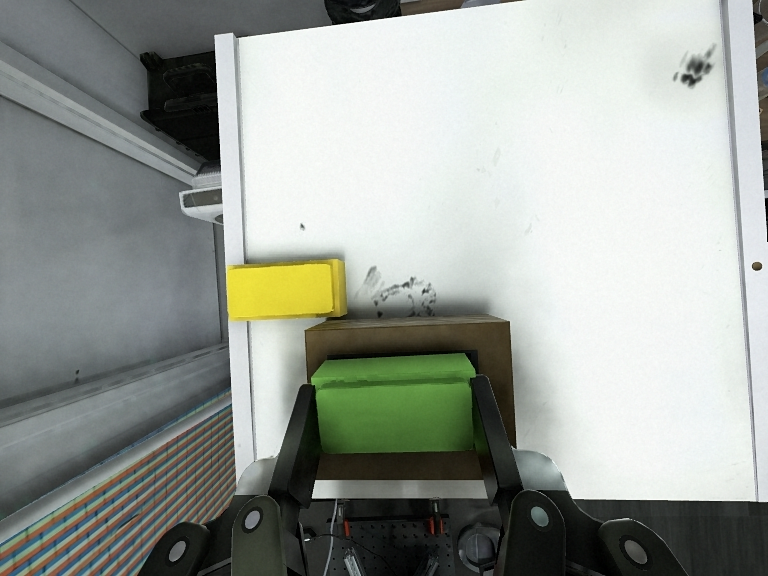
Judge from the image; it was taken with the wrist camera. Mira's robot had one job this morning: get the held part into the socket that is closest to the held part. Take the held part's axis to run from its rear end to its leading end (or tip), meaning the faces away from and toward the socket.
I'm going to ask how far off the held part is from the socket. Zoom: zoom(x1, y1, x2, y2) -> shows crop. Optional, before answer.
zoom(270, 240, 550, 520)
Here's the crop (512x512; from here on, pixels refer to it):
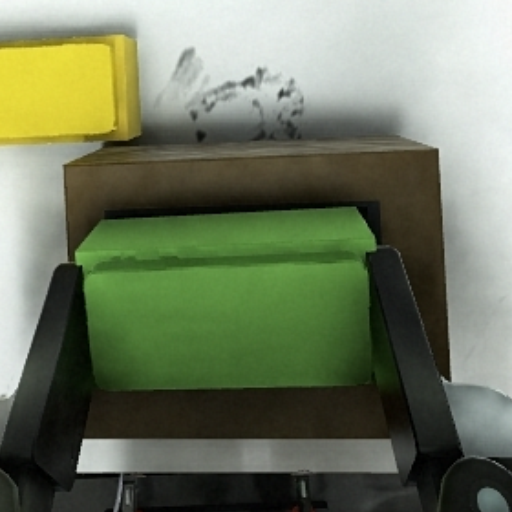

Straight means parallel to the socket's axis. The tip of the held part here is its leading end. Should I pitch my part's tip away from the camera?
Yes.

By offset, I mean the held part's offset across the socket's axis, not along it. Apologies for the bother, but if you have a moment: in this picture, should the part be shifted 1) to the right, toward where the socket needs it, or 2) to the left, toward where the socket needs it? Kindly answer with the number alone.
1

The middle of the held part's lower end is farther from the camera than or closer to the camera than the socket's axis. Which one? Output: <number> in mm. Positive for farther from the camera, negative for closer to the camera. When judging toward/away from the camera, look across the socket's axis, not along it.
-0.6

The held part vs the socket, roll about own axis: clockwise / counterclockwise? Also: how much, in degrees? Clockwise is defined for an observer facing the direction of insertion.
counterclockwise, 1.3°

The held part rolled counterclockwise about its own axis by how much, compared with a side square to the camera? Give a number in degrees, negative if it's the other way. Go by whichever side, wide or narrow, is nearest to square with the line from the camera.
9.4

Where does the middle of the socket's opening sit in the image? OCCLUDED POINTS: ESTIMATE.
[242, 274]

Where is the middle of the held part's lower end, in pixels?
[230, 274]

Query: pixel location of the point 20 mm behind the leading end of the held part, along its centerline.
[226, 318]

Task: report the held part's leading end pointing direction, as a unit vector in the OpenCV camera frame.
[0.08, -0.09, 0.99]

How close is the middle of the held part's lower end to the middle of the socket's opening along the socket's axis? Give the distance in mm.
2.4 mm

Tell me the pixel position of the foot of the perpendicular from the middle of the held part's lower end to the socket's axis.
[242, 278]

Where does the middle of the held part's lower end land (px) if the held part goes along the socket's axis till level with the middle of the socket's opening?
[230, 271]
